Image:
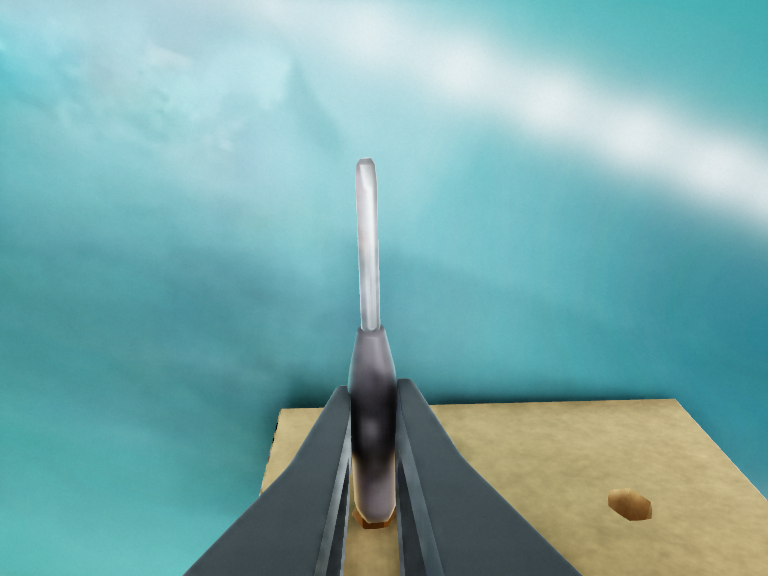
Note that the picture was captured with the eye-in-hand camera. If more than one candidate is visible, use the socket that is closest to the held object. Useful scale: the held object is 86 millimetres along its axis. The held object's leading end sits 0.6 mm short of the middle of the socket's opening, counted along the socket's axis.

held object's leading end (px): [376, 510]
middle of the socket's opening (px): [374, 511]
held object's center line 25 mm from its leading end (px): [374, 434]
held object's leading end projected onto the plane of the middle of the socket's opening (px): [376, 512]
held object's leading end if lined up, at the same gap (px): [374, 510]

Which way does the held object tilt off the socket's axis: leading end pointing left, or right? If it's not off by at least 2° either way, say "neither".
neither

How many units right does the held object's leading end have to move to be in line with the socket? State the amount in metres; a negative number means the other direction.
-0.0005

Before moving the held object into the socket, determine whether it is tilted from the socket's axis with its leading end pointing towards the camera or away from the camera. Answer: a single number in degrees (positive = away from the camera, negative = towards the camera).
5

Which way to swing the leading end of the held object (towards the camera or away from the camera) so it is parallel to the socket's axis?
towards
